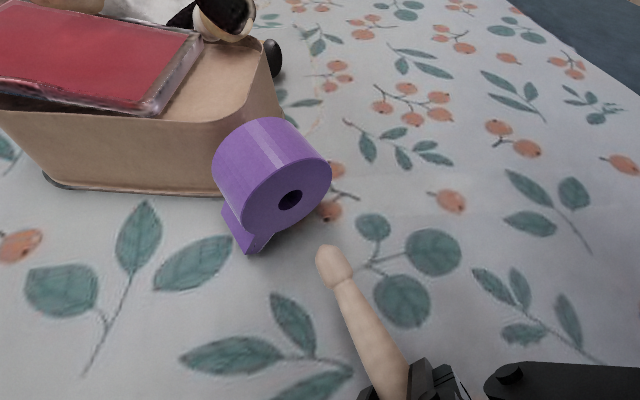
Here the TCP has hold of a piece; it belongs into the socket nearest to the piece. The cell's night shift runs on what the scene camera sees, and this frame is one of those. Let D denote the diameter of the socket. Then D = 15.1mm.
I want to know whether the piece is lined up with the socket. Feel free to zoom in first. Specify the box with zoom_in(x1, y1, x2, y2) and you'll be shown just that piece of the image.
zoom_in(190, 160, 430, 400)
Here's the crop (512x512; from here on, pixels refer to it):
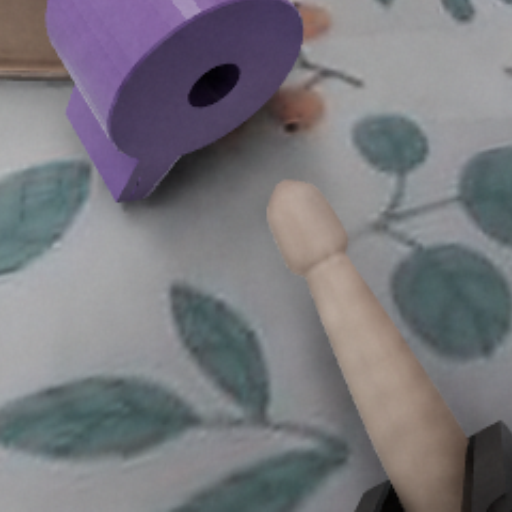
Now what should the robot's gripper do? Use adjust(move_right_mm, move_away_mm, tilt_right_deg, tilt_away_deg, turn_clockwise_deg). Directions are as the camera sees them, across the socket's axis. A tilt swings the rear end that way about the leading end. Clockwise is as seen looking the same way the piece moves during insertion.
adjust(1.2, 4.7, 8, -2, 0)
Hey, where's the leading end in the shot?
(281, 183)
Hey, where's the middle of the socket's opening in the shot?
(214, 86)
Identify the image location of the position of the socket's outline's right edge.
(239, 67)
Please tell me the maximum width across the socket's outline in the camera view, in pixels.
61
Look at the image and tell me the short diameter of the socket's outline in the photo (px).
30
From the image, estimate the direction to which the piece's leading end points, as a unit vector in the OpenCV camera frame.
[-0.46, -0.78, 0.41]
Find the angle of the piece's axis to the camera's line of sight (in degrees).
75
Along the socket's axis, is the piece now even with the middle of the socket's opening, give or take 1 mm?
No
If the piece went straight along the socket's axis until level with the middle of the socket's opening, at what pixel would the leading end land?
(204, 81)
